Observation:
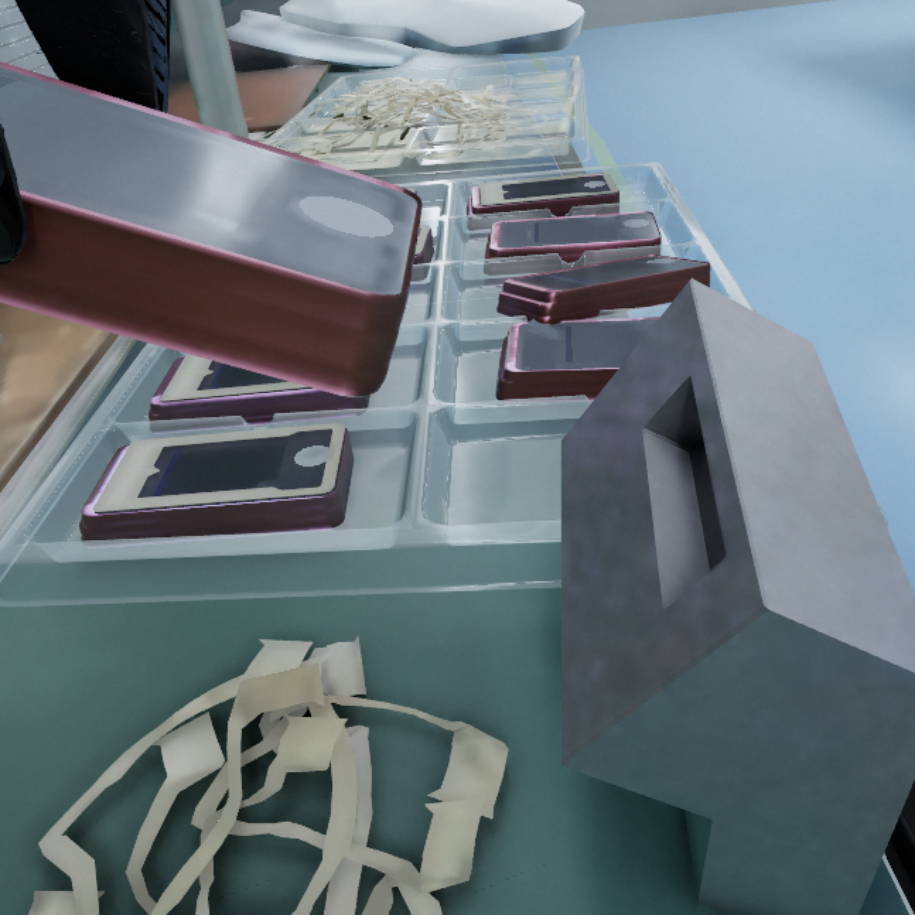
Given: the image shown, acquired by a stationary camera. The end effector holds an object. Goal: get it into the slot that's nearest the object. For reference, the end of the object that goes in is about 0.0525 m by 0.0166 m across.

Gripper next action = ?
Tilt the object's rear end 9° up in the image and 3° toward the camera, pivoting on its leading end. Twist it 9° clockwise, as seen from its rear end. Shift the object 10.7 mm down in the image and 11.0 mm away from the camera. Then push it straight in.

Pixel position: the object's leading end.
(405, 288)

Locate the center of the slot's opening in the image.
(678, 483)

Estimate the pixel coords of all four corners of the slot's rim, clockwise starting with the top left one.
(690, 374), (726, 557), (663, 611), (642, 428)

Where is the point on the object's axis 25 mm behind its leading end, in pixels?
(256, 244)

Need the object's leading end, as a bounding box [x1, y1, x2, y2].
[380, 196, 426, 402]

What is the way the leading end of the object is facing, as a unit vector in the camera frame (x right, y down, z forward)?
[0.96, 0.25, 0.13]

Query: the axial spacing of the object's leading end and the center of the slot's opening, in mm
66.0 mm

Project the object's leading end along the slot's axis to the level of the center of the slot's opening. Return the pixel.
(731, 444)
